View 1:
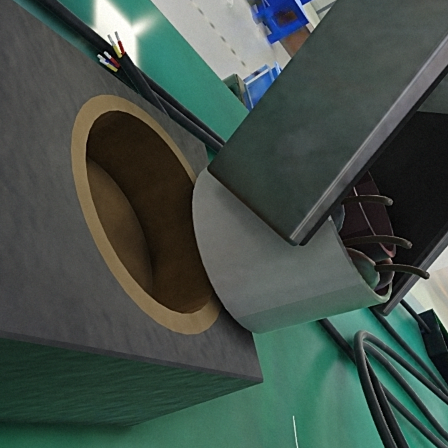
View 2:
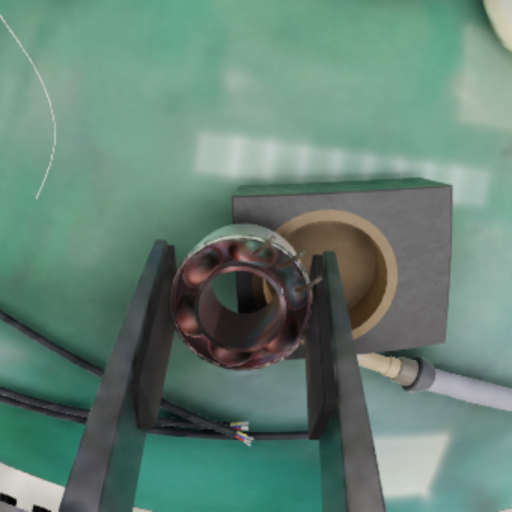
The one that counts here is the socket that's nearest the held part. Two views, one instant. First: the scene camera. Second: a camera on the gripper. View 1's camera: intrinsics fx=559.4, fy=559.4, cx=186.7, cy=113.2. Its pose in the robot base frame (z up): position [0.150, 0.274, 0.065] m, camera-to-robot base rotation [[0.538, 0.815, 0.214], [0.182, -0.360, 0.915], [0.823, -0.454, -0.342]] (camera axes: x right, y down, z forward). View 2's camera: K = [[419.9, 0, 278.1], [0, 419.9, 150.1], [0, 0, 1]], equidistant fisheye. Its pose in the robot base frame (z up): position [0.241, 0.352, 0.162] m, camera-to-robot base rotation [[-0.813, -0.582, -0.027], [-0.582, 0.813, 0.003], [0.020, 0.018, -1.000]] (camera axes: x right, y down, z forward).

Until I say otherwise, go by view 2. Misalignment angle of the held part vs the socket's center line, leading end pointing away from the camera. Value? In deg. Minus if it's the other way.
5
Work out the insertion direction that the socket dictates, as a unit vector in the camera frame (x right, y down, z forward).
[-0.02, -0.02, 1.00]
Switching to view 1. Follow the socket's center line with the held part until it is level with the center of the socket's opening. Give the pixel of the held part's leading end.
x=227, y=250
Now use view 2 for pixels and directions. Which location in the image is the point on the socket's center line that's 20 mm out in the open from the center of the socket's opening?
x=333, y=300
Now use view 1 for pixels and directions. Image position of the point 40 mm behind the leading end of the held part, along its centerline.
x=383, y=196
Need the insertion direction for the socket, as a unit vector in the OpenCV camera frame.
[-0.82, 0.45, 0.34]
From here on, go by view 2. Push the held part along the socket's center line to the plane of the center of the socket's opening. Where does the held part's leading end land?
x=245, y=278
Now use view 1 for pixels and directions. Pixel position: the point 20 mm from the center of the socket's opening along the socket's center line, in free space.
x=231, y=169
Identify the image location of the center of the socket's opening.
x=157, y=205
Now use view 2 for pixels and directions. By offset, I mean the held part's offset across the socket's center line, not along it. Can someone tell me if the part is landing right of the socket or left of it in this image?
It's landing left of it.
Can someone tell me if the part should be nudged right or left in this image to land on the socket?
It should be nudged right.
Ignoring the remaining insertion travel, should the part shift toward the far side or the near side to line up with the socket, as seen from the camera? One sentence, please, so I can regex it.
It should shift toward the far side.
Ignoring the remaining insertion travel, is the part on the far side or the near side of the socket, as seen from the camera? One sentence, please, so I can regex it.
It is on the near side.
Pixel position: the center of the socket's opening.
x=326, y=282
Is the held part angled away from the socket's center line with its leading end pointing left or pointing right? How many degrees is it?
left, 2°
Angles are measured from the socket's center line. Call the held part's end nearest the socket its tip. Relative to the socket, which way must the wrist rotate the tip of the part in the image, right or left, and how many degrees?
Right, 2 degrees
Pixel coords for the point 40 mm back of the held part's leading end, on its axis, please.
x=239, y=313
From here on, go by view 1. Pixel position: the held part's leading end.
x=238, y=245
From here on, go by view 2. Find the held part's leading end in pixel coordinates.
x=244, y=281
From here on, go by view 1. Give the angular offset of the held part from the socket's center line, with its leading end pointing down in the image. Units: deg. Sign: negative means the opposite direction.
-4
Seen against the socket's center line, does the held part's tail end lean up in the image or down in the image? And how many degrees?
down, 4°
